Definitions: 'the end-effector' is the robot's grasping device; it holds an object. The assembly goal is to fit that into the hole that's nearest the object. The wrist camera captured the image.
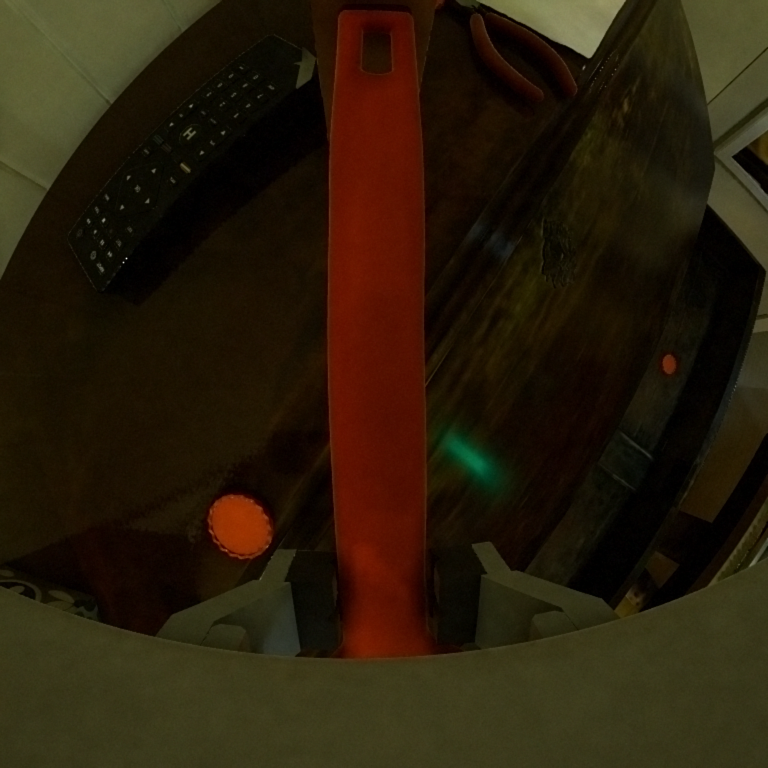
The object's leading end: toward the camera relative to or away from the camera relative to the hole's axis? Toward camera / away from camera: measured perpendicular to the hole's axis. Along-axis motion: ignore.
toward
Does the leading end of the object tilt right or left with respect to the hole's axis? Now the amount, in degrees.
0 degrees
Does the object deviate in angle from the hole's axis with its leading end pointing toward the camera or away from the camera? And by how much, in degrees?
toward, 1 degree
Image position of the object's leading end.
(375,14)
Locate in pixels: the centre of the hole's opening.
(374,13)
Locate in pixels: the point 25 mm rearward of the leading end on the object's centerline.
(376,62)
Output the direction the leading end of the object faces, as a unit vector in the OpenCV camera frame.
[-0.02, -1.00, 0.01]
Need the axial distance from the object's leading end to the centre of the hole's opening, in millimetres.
7.7 mm
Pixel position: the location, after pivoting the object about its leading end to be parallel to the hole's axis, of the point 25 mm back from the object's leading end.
(377,62)
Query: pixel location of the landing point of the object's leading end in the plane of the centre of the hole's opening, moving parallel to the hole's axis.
(375,3)
